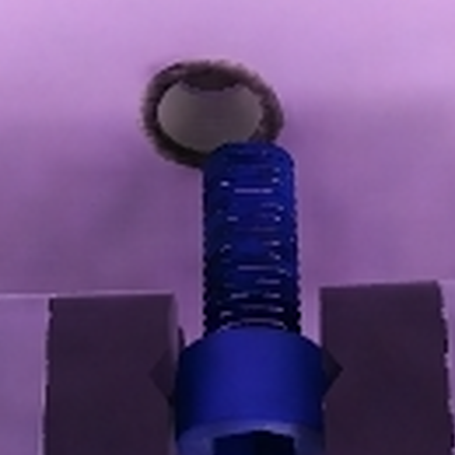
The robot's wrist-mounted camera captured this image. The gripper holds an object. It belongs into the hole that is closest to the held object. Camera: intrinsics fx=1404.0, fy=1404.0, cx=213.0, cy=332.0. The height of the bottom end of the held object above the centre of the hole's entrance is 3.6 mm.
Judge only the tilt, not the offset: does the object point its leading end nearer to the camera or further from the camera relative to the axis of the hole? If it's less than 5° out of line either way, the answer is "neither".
Nearer

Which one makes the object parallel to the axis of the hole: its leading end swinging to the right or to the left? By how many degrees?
0°

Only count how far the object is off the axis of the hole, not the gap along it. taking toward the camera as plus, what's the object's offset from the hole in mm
-2.3 mm

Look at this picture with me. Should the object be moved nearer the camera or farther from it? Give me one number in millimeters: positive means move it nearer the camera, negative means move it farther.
+2.3 mm

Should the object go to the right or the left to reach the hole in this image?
The left

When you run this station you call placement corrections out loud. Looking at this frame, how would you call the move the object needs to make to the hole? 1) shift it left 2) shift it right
1

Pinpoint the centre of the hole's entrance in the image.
(209, 116)

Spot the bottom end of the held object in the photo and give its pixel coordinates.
(248, 163)

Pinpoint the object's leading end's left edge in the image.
(201, 163)

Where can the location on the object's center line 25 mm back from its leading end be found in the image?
(249, 417)

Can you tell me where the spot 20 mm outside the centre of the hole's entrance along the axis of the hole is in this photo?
(205, 275)

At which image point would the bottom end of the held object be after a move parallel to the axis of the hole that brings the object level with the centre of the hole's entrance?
(248, 137)
